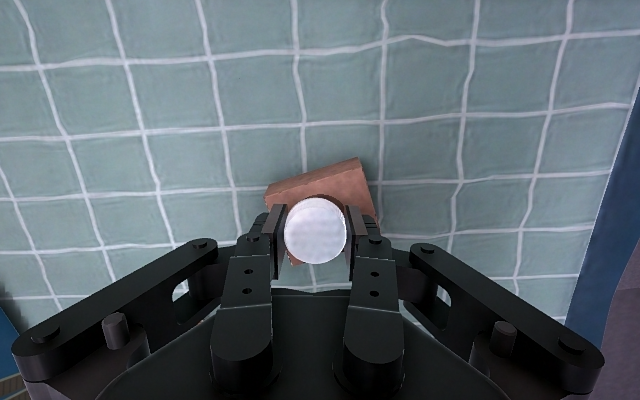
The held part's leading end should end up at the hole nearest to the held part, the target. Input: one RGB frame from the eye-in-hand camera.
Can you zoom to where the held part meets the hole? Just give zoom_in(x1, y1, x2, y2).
zoom_in(260, 120, 380, 240)
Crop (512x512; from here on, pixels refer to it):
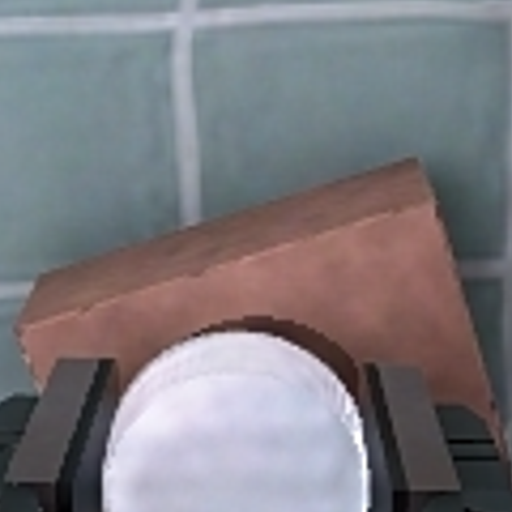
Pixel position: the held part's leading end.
(236, 449)
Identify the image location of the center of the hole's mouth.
(256, 427)
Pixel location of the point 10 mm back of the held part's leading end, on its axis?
(235, 486)
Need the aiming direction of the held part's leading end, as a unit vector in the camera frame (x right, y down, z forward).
[0.00, -0.34, 0.94]
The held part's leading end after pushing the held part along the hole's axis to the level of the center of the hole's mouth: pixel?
(238, 380)
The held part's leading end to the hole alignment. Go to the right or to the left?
Right
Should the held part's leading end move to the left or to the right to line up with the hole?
Right
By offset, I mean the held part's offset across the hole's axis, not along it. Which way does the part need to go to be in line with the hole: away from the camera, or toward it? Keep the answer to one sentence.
It needs to go away from the camera.
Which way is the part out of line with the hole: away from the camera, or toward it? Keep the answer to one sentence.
It is out of line toward the camera.
